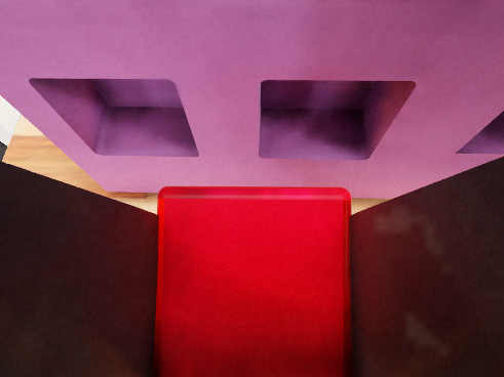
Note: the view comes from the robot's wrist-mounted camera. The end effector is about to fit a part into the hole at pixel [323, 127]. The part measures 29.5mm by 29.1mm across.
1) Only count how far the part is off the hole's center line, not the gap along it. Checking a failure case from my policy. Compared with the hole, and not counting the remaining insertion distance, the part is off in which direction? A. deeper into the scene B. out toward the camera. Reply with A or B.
B
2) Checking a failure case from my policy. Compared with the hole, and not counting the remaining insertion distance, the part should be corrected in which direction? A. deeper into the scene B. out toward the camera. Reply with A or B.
A
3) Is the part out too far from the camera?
No
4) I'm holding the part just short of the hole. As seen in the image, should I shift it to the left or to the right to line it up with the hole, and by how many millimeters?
To the right, 15 mm
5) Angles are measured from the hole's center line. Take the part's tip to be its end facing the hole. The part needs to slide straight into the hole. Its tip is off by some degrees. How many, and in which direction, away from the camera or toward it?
19 degrees, toward the camera.
